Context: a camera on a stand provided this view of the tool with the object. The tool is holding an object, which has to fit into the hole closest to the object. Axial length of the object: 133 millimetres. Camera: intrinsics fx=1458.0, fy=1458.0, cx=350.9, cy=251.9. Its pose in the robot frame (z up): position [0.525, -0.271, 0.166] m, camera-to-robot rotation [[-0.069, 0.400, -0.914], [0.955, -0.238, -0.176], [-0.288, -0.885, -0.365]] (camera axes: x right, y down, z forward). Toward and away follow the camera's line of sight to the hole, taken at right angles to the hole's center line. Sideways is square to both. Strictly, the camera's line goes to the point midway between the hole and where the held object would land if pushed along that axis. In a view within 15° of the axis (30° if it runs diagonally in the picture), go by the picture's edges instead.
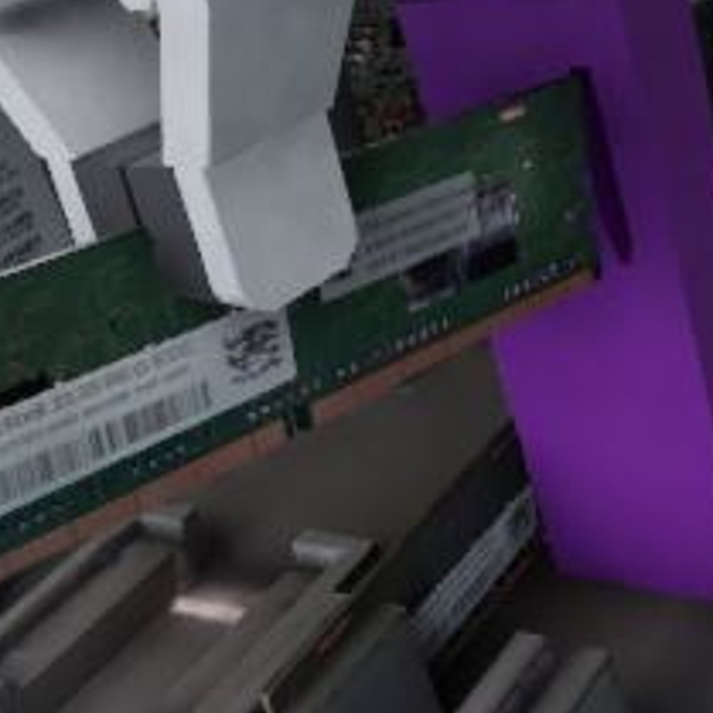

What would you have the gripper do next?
Swing the object's rear end 13.3° down in the image, pivoting on its leading end. Then guide it straight in.

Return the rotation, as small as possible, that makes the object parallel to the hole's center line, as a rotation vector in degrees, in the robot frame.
[6, 9, 8]

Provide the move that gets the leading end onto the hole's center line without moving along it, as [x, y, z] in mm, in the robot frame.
[0.1, 0.1, -0.4]

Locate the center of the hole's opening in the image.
(601, 168)

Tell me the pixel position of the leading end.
(587, 178)

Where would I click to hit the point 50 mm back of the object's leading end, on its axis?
(340, 282)

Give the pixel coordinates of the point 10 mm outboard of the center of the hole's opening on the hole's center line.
(569, 198)

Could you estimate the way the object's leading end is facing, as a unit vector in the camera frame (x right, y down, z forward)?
[0.72, -0.29, 0.63]

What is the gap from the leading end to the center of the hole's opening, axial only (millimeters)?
4.1 mm

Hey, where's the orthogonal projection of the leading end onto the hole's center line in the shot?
(588, 180)

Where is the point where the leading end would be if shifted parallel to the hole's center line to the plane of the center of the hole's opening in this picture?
(599, 166)

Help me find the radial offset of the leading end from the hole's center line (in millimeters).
0.4 mm
